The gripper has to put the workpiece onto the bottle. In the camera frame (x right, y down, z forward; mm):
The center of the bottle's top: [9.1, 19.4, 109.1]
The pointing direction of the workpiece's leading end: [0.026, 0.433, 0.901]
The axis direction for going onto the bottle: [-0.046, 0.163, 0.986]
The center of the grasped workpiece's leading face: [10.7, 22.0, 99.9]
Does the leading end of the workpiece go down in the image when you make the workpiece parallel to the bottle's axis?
no

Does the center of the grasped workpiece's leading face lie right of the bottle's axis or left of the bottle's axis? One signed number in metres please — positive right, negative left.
0.0012

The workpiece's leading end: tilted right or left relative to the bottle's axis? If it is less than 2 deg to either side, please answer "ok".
right

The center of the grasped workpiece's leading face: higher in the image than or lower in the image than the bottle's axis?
lower
